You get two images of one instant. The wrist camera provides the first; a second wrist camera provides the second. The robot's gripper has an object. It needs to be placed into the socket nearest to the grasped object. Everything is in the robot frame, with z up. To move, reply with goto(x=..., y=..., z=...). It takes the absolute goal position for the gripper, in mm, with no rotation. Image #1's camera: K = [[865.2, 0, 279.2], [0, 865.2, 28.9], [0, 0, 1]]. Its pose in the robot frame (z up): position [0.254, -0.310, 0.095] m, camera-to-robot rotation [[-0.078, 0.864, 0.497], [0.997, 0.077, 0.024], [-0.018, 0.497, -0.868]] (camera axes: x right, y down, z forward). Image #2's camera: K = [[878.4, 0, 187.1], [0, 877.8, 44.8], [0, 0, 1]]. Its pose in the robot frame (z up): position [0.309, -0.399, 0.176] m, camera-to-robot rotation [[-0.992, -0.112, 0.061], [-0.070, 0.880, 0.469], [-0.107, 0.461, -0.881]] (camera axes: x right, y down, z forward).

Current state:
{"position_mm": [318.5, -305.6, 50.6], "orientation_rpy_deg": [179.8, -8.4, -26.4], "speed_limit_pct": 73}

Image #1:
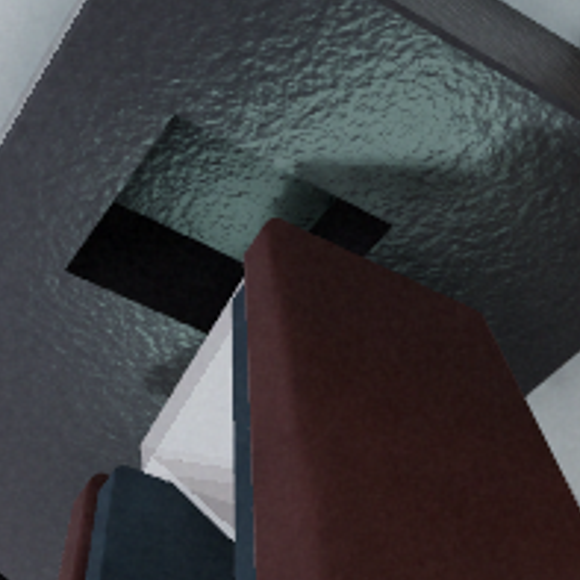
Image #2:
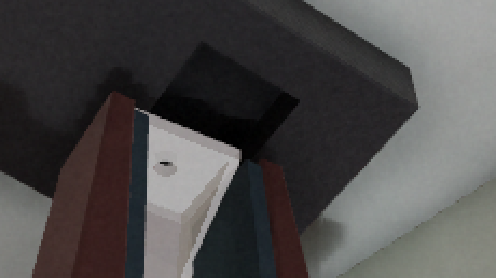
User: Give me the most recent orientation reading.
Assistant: [179.8, -8.4, -26.4]
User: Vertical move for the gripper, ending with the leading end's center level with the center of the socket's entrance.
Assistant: goto(x=318.5, y=-305.6, z=43.5)
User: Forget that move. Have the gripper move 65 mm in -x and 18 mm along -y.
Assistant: goto(x=253.5, y=-323.6, z=50.6)
